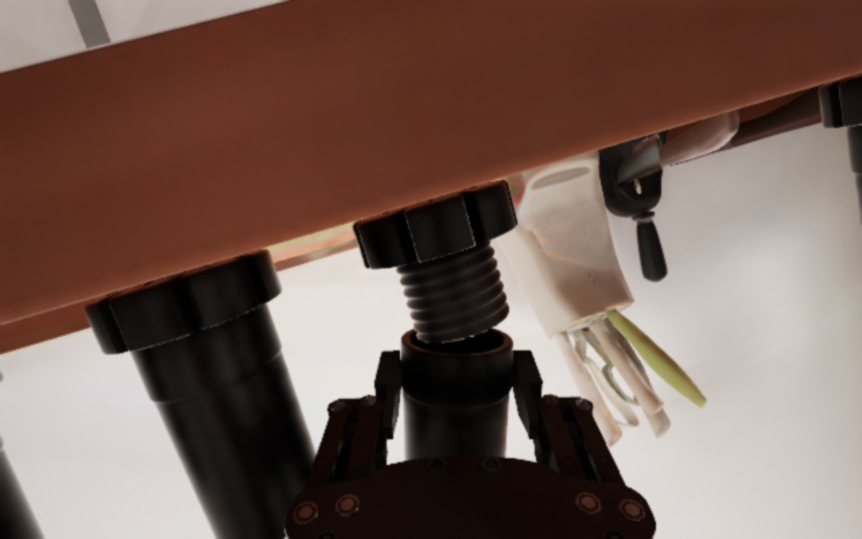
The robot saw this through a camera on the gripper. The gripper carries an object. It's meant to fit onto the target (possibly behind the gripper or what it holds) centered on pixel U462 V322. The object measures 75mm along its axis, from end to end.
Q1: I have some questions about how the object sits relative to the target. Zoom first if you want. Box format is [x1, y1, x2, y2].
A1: [370, 230, 620, 480]
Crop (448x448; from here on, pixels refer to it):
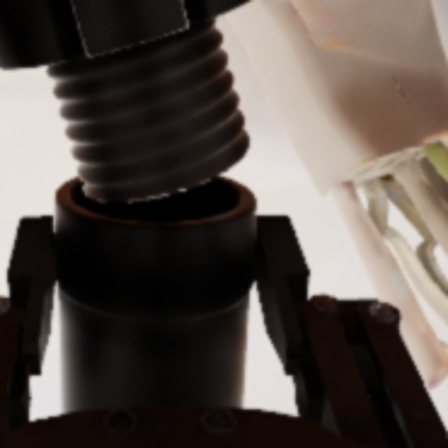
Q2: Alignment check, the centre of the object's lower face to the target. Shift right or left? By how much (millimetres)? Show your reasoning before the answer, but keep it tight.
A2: Leading end at [154, 192], target at [165, 165]
Gap along the axis ≈ 7.6 mm
Pushed straight on, it lands at [145, 160]
Its miss has a component of 17.9 px left
Scale that way ≈ 4.8 px/mm
Offset = 17.9 / 4.8 = 3.7 mm
Answer: 3.7 mm right
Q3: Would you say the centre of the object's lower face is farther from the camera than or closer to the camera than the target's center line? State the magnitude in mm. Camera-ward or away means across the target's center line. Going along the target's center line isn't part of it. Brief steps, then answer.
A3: Leading end at [154, 192], target at [165, 165]
Gap along the axis ≈ 7.6 mm
Pushed straight on, it lands at [145, 160]
Its miss has a component of 11.1 px farther from the camera
Scale that way ≈ 1.41 px/mm
Offset = 11.1 / 1.41 = 7.9 mm
Answer: 7.9 mm farther
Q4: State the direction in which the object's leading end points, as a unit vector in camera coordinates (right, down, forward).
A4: [0.01, -0.99, -0.16]
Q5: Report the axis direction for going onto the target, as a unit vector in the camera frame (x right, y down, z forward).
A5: [-0.28, -0.95, -0.17]
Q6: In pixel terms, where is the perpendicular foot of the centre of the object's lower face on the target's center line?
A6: [175, 199]
